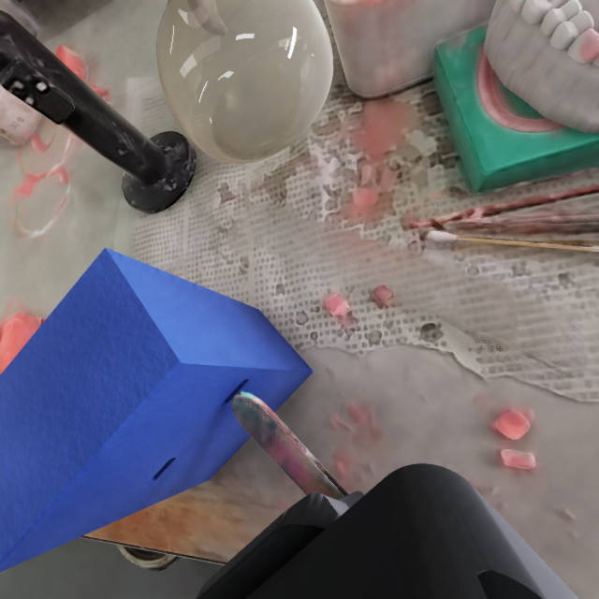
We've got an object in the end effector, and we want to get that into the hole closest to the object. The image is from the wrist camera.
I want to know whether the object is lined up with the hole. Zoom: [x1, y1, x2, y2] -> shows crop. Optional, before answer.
[170, 270, 380, 480]
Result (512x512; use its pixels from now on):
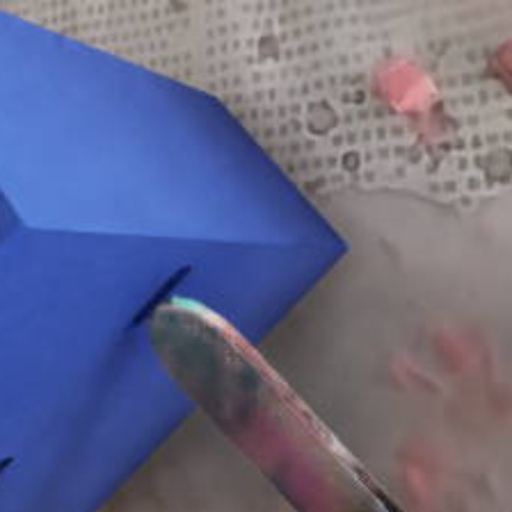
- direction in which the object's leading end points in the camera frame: [-0.69, -0.72, 0.06]
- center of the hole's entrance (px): [157, 299]
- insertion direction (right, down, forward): [-0.63, -0.64, 0.43]
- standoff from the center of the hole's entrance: 1.6 mm
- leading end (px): [157, 304]
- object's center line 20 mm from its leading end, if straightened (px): [246, 429]
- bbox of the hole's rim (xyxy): [119, 266, 194, 332]
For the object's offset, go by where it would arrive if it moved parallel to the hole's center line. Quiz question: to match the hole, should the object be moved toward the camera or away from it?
Away from it
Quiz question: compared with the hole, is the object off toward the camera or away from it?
Toward it
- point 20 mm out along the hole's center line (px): [243, 419]
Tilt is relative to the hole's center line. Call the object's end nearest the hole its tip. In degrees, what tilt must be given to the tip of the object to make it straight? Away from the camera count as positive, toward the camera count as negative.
+21.0°
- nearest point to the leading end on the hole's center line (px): [163, 308]
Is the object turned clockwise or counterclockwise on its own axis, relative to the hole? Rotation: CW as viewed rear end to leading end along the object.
counterclockwise
